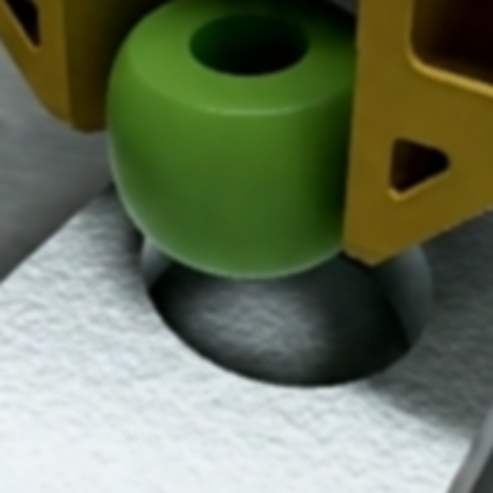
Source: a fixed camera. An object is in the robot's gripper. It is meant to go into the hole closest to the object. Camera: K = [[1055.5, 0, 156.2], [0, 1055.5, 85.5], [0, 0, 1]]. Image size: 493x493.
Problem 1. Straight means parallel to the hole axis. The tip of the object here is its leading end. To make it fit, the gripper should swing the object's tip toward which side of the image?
Left
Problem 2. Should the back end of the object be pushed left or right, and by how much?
Right, 7°
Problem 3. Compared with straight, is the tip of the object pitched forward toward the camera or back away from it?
The tip is pitched forward toward the camera.
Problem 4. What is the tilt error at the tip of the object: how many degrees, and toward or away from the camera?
3° toward the camera
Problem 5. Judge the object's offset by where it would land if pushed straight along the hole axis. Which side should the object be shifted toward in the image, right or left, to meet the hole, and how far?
Right, 5.0 mm
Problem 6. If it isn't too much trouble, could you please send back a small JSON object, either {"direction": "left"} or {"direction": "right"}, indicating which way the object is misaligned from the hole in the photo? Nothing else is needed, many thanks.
{"direction": "left"}
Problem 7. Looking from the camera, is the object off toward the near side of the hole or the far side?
Far side
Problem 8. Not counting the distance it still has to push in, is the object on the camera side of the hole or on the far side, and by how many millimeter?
On the far side, 1.7 mm.
